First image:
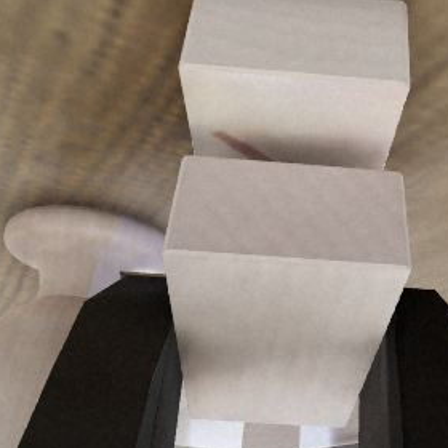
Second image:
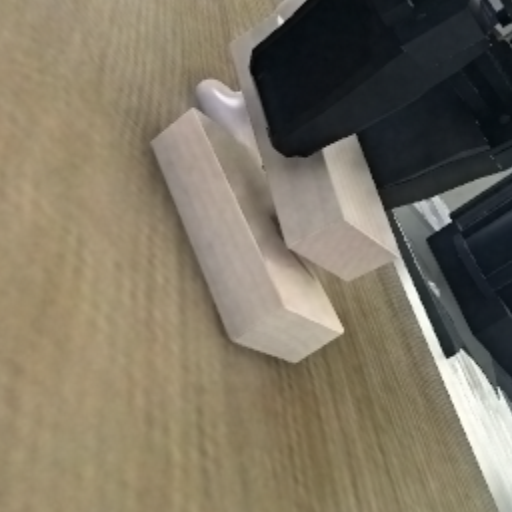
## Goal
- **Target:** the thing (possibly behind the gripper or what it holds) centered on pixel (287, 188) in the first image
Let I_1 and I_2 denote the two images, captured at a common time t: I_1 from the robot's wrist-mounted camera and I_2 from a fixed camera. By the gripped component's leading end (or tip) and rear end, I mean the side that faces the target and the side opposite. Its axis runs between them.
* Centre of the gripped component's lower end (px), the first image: (281, 272)
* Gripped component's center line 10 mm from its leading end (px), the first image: (277, 331)
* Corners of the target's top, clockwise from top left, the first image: (173, 66), (415, 87), (354, 261), (209, 250)
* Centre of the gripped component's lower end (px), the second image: (285, 160)
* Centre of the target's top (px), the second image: (267, 215)
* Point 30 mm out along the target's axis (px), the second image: (369, 141)
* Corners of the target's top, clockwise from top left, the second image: (192, 103), (254, 149), (347, 333), (285, 305)
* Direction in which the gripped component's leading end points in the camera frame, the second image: [-0.79, 0.44, 0.43]
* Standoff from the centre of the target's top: 10.5 mm
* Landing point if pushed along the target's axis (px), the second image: (252, 185)
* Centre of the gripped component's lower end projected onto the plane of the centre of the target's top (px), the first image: (286, 213)

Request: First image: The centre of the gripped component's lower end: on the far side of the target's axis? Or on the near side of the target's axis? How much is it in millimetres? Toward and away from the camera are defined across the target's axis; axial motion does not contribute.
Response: Far side, 9.8 mm

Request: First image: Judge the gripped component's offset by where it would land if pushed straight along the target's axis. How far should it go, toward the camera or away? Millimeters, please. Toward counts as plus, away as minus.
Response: +9.8 mm

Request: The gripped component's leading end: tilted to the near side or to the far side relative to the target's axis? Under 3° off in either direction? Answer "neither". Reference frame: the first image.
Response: Far side

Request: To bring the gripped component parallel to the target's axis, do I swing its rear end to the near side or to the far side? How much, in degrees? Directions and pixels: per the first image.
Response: Far side, 9°

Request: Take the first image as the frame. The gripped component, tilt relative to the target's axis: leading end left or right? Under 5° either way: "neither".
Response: neither

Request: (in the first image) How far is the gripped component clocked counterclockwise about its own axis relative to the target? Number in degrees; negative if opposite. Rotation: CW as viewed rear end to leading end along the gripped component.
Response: -1

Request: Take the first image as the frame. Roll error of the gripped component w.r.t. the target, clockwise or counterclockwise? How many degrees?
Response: Clockwise, 1°
